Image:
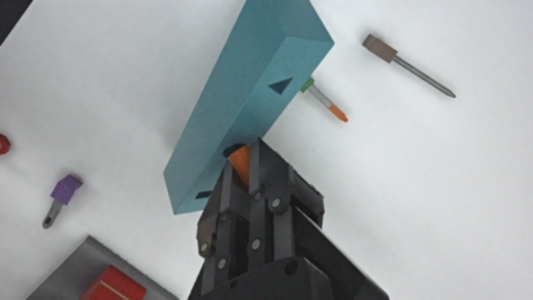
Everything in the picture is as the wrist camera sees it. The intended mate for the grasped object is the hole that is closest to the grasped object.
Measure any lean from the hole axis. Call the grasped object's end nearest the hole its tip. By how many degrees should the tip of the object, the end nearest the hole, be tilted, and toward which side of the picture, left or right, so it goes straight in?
12° to the right
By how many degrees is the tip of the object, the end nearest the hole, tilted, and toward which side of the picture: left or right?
12° to the left
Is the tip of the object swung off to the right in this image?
No.
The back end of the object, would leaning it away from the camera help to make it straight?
No
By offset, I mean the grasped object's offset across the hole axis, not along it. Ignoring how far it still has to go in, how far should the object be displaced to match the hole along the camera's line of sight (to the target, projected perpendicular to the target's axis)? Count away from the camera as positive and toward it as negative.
+7 mm
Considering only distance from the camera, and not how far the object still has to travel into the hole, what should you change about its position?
Move it farther from the camera
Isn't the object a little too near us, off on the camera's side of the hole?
Yes
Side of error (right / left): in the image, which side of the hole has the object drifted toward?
Right
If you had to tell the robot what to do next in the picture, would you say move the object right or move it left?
I'd say move it left.
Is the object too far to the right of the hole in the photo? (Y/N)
Y
